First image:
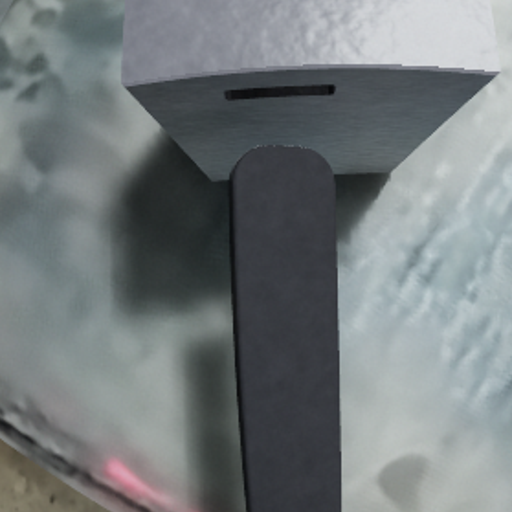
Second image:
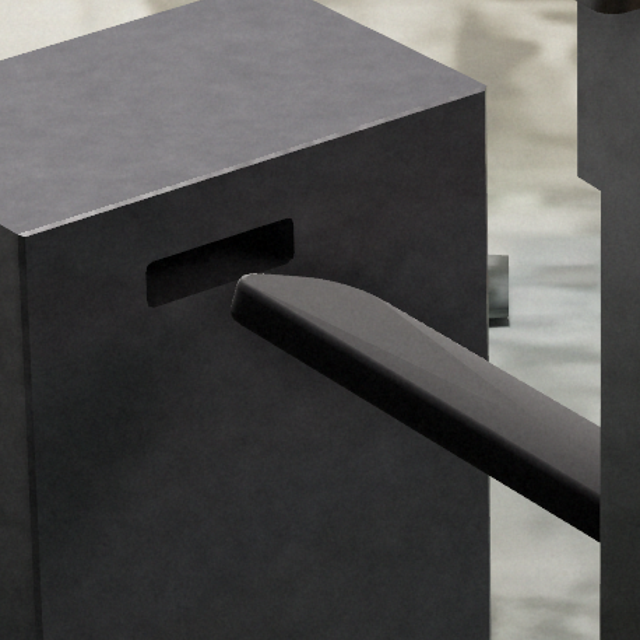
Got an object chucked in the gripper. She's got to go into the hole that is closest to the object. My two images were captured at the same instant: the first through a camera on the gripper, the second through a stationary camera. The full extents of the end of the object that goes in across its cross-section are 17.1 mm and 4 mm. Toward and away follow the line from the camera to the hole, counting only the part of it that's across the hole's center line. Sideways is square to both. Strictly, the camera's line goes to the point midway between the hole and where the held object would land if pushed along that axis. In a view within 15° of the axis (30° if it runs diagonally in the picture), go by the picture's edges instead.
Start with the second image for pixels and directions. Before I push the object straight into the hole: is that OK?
Not yet. Roll the object 20 degrees counterclockwise, as seen from its back end. Then slide it straight in.
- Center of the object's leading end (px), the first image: [282, 147]
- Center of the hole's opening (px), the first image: [279, 91]
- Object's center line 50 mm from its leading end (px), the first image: [290, 451]
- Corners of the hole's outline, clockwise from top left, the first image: [222, 90], [336, 84], [334, 94], [226, 100]
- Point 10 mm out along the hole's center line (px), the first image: [282, 149]
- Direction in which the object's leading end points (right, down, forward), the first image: [-0.02, -0.99, -0.17]
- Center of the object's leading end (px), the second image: [278, 292]
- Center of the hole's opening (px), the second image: [220, 262]
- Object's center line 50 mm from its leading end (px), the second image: [587, 477]
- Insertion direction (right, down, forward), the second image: [-0.54, -0.34, 0.77]
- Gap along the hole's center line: 10 mm
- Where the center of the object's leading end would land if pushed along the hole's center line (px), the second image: [220, 259]
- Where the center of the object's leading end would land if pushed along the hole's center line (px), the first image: [279, 91]
